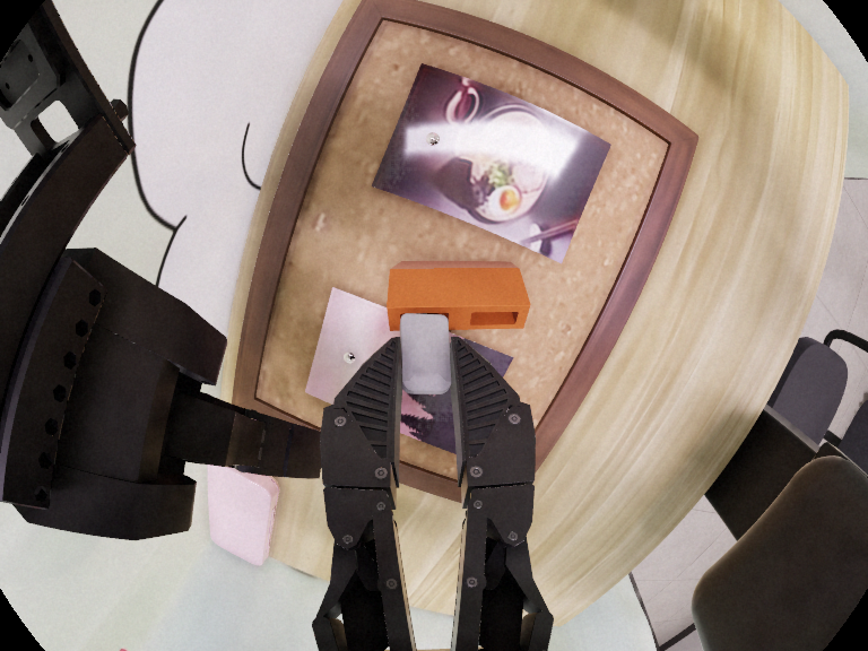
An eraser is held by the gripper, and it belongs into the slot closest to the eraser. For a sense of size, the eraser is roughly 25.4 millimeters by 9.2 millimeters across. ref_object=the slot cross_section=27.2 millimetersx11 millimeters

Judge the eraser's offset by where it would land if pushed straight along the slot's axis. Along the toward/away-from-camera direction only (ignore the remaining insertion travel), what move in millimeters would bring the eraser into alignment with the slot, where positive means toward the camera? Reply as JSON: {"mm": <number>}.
{"mm": -6}

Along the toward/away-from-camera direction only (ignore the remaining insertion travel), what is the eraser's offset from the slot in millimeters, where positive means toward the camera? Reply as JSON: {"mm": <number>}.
{"mm": 6}

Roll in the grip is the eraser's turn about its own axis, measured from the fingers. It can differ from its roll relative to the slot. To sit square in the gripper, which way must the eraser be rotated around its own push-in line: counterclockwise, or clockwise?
It must be rotated counterclockwise, by 8 degrees.

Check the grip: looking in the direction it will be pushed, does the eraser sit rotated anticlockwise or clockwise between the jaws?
It sits rotated clockwise between the jaws.

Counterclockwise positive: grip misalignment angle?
-8°

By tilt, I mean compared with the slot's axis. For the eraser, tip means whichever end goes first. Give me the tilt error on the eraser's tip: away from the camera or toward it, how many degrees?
Toward the camera, 8°

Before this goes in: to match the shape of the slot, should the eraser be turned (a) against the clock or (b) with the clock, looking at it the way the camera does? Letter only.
a

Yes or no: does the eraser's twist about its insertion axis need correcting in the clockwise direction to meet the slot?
No

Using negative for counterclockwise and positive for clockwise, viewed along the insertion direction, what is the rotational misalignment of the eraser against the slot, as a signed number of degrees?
+8°
